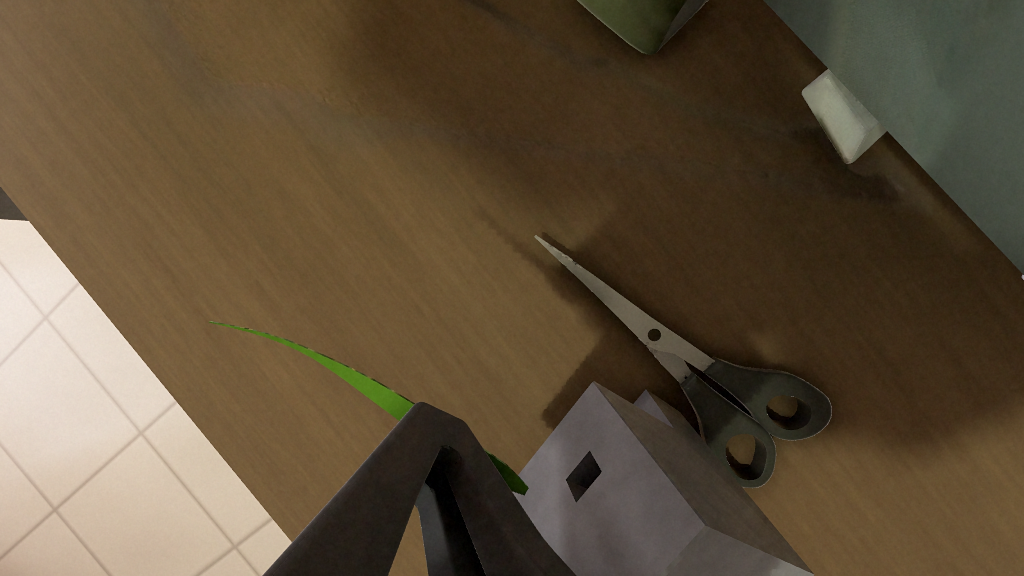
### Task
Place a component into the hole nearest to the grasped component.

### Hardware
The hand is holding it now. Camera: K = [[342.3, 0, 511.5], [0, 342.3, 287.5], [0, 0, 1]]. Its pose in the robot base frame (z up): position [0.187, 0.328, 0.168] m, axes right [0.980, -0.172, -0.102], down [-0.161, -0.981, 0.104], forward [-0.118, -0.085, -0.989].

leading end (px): [525, 490]
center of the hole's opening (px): [583, 475]
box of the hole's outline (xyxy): [565, 450, 602, 502]
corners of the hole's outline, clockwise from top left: [589, 450], [602, 471], [576, 502], [565, 479]
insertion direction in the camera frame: [0.78, 0.51, 0.36]
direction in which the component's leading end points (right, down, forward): [0.82, 0.57, 0.09]
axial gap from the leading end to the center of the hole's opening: 17.2 mm
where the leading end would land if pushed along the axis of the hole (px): [574, 508]
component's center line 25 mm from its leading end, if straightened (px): [442, 457]

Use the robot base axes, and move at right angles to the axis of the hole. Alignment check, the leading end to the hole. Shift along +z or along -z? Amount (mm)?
4.3 mm -z

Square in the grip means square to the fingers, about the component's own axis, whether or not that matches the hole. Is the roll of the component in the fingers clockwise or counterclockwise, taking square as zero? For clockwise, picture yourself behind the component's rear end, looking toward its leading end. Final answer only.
counterclockwise

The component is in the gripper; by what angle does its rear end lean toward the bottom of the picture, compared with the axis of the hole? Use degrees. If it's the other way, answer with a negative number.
-9

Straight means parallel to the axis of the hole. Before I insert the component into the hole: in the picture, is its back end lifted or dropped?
Lifted

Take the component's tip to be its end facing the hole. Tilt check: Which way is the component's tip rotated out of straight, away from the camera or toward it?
The tip is rotated 14° toward the camera.

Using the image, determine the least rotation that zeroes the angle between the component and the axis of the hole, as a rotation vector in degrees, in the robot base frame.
[11, 11, -1]

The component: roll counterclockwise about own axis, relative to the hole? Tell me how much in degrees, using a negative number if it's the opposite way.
+21

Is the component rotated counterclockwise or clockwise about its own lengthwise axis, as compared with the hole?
counterclockwise

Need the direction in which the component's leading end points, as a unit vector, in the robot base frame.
[0.70, -0.70, -0.11]
